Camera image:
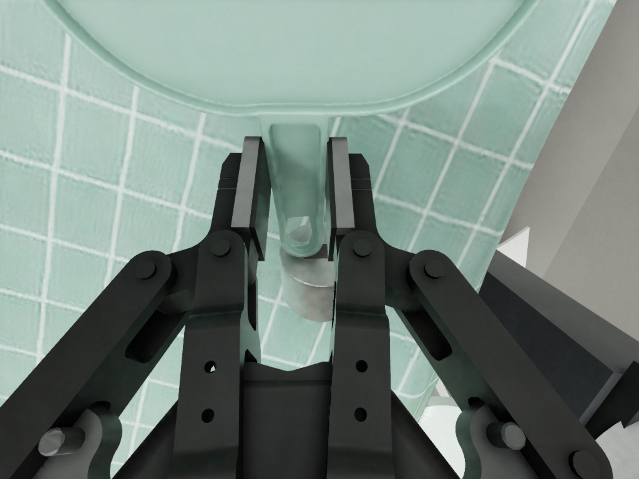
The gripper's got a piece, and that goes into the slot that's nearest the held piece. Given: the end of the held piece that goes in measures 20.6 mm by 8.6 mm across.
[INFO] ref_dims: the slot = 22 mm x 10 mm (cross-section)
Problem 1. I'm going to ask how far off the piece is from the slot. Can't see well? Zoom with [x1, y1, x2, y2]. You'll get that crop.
[200, 130, 410, 340]
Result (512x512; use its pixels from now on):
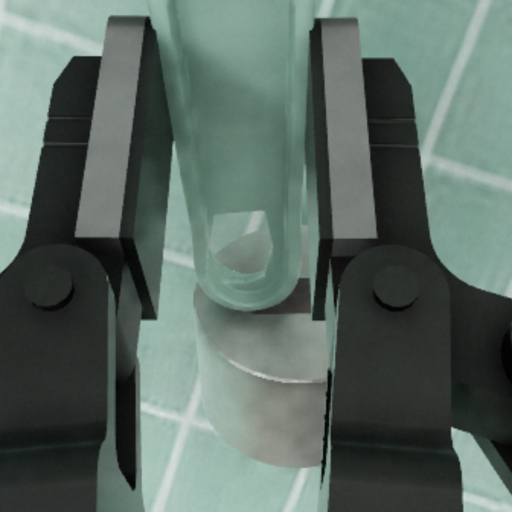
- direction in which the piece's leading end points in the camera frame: [-0.01, 0.58, 0.81]
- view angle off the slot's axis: 42°
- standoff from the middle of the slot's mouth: 1 mm
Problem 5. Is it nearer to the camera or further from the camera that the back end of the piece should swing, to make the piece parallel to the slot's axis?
further
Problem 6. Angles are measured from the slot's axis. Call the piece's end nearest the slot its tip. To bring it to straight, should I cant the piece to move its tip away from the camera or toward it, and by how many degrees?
Tip toward the camera, 9°
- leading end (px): [248, 296]
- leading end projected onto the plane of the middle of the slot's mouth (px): [248, 298]
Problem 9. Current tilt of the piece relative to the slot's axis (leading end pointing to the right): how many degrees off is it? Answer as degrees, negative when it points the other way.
1
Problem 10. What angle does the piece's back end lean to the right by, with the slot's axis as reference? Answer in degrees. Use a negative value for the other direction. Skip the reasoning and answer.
-1
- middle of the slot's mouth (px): [299, 295]
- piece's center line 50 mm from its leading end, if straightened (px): [245, 89]
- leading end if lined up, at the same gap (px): [299, 293]
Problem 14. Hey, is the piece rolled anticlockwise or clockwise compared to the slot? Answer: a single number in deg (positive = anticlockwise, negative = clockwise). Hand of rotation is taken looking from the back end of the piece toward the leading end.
-1
